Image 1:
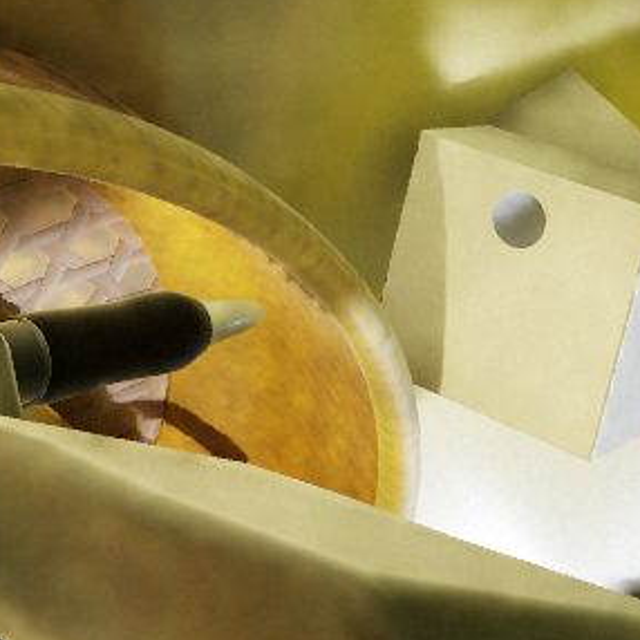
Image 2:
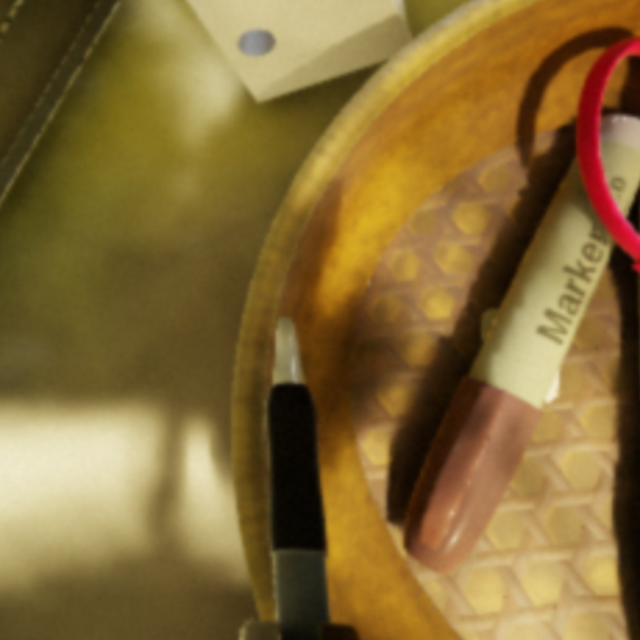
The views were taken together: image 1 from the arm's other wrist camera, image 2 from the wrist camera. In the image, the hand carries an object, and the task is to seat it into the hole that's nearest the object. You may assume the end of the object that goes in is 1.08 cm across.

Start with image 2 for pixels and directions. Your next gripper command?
Move the object 3 mm left and 5 mm away from the camera. Then slide it straight in.
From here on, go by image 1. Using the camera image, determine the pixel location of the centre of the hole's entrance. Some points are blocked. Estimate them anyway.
x=519, y=219
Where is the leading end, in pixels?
x=257, y=312
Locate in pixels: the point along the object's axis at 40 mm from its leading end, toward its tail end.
x=65, y=352
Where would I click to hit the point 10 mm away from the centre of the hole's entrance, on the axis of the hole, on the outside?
x=496, y=223
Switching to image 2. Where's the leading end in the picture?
x=285, y=319
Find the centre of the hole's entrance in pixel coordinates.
x=256, y=43
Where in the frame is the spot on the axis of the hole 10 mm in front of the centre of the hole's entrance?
x=257, y=67
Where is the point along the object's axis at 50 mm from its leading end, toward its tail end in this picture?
x=299, y=564
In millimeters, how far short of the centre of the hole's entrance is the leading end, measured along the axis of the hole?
93 mm
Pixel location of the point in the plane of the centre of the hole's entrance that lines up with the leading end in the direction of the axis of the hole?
x=266, y=28
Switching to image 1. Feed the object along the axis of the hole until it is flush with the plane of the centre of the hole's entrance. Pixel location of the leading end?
x=530, y=250
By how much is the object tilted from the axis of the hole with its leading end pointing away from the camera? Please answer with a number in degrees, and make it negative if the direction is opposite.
0
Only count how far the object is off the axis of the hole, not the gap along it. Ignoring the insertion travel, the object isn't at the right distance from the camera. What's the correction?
Move it farther from the camera.
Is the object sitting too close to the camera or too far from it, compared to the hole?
Too close
